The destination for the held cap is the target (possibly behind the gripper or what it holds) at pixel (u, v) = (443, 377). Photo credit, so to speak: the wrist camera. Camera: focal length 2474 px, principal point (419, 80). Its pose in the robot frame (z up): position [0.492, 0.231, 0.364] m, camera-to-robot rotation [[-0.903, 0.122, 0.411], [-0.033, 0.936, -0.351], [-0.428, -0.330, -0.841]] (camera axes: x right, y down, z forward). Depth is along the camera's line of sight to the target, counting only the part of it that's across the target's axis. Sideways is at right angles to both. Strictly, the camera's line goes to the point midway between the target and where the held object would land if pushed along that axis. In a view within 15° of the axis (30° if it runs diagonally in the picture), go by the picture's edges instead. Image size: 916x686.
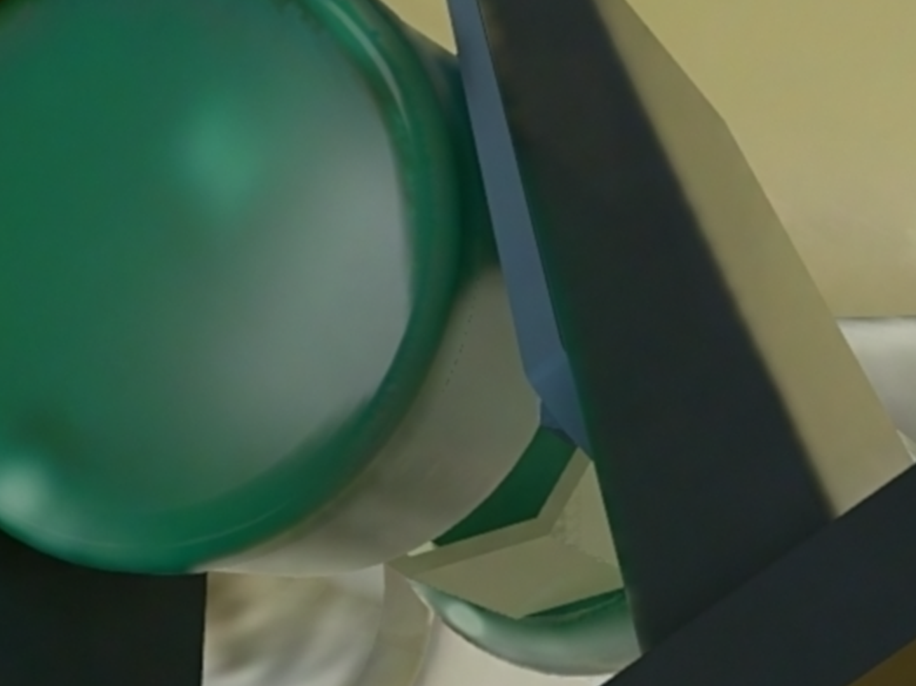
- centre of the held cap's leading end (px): (310, 293)
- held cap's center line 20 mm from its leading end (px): (166, 243)
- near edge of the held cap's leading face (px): (545, 419)
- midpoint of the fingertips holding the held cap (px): (312, 268)
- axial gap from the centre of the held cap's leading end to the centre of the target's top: 29.2 mm
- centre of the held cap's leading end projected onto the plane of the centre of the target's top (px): (500, 398)

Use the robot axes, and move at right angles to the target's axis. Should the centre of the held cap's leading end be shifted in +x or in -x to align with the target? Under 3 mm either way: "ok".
+x

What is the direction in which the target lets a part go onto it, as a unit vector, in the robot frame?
[0.00, 0.00, -1.00]

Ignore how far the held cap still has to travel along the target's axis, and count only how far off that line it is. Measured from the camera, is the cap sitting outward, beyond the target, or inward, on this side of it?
Inward

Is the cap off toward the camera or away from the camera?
toward the camera

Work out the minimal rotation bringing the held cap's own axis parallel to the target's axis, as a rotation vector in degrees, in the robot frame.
[7, 5, 0]

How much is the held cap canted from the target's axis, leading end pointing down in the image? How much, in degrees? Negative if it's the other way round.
-4

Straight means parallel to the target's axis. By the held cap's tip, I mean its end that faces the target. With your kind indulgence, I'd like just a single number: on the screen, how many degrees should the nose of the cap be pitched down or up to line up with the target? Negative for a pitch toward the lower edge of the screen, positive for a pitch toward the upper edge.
-4°

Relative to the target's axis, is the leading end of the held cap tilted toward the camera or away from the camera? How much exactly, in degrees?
away, 8°

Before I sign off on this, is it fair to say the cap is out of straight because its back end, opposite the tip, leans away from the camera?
No
